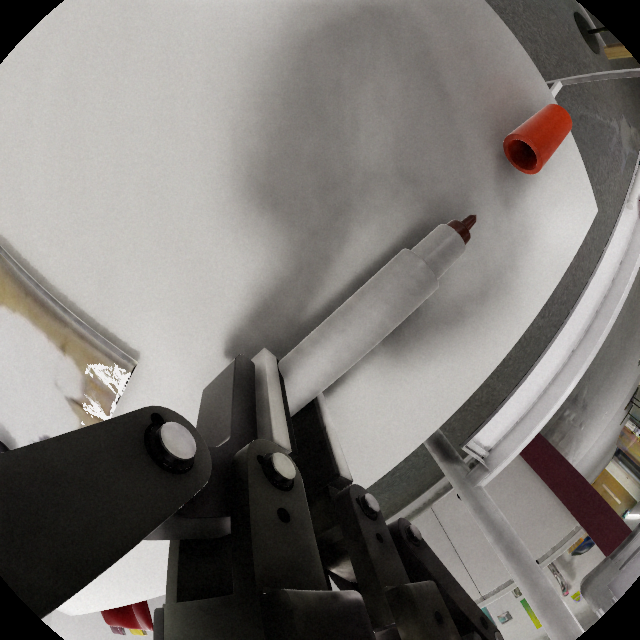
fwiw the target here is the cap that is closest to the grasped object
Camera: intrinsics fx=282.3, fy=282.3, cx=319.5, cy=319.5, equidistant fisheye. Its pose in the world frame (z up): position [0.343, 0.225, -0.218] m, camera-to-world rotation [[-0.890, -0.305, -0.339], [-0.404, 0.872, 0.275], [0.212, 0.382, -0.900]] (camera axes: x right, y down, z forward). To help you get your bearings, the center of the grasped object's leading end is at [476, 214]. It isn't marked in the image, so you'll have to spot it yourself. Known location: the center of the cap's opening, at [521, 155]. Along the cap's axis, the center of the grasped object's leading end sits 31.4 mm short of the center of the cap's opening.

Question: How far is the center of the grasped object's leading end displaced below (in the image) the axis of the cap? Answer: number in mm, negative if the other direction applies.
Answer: +3.2
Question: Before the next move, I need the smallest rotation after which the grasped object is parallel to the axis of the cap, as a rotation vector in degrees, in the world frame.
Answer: [0, 0, 0]
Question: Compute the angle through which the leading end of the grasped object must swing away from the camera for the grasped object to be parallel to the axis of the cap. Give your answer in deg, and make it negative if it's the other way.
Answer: 0
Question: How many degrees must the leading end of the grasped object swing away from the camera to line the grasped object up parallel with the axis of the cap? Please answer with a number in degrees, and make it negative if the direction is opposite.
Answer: 0
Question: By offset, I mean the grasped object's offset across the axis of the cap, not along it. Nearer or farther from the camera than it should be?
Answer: farther
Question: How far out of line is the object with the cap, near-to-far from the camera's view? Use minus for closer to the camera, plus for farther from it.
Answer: +3.1 mm
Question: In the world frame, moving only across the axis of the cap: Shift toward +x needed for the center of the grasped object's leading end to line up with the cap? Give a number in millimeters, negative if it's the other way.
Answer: +4.0
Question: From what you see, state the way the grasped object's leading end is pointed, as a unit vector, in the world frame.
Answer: [-0.41, -0.91, 0.00]
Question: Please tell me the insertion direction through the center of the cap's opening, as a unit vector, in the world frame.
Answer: [-0.40, -0.92, 0.00]
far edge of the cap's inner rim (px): [514, 162]
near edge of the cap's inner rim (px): [529, 146]
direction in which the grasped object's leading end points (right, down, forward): [0.73, -0.67, -0.12]
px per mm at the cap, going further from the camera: 1.8
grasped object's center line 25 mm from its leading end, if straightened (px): [424, 265]
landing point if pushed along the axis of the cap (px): [524, 165]
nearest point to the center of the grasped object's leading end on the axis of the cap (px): [472, 203]
